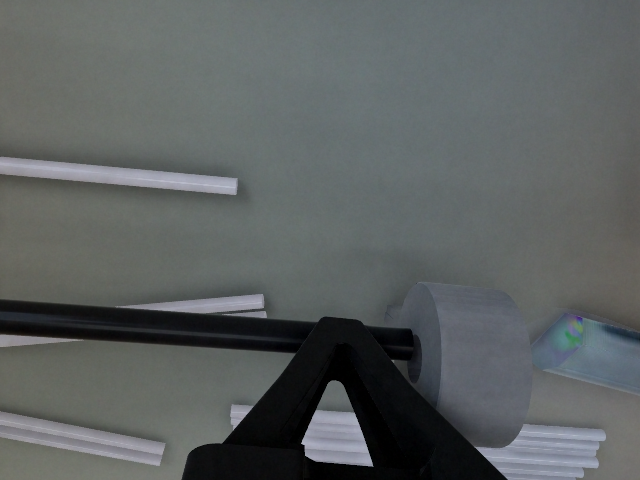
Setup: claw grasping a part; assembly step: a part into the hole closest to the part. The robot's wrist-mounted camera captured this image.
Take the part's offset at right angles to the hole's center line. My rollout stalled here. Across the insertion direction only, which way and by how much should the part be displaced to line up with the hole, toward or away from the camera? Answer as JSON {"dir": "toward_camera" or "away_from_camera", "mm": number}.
{"dir": "toward_camera", "mm": 6.2}

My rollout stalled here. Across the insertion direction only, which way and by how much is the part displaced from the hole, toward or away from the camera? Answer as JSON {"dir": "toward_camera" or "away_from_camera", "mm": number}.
{"dir": "away_from_camera", "mm": 6.2}

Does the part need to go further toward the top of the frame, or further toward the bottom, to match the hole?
Further toward the bottom

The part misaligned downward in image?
No
